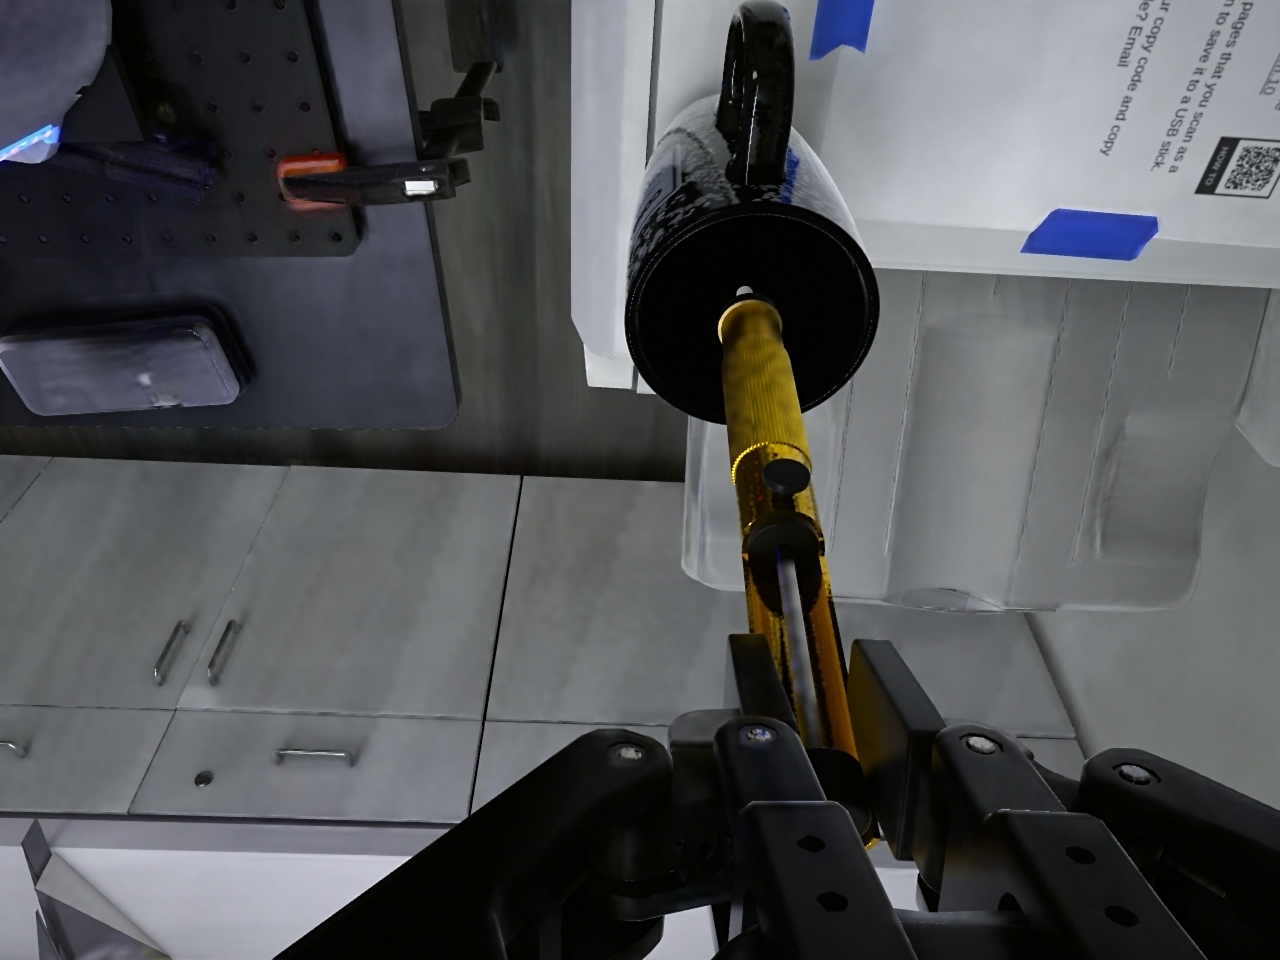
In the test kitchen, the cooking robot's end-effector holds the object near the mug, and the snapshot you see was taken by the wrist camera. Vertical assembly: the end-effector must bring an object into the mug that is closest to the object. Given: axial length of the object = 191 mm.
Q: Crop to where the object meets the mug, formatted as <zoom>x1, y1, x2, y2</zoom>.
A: <zoom>550, 50, 1090, 590</zoom>
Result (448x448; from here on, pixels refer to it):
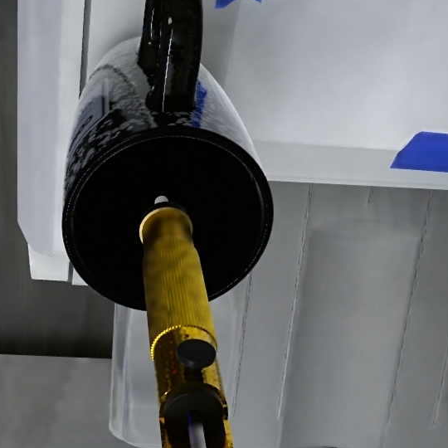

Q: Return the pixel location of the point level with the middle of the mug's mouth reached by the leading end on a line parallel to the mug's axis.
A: (161, 199)

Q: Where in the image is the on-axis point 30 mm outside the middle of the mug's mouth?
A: (173, 269)

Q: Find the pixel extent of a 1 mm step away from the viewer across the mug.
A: 2.1

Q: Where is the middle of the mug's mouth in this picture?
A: (166, 229)

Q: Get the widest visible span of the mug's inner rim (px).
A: 197 px

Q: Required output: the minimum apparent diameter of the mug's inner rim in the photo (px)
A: 167 px

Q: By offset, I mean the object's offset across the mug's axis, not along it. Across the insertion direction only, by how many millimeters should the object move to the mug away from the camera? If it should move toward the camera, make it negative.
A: +14 mm

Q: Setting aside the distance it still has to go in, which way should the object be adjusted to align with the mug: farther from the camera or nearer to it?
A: Farther

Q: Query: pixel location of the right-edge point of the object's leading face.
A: (168, 200)

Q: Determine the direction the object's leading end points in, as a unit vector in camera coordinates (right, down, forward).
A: [0.02, -0.63, 0.78]

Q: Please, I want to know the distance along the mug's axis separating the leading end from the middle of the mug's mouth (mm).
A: 2 mm

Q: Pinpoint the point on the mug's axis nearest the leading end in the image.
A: (167, 231)

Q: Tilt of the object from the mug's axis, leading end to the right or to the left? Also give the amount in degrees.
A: Right, 0.3 deg

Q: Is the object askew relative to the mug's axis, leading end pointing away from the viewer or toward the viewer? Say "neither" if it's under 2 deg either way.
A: neither

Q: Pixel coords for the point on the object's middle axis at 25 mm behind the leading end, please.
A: (166, 232)

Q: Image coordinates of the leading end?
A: (161, 201)

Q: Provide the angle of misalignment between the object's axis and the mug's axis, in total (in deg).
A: 1.1 deg
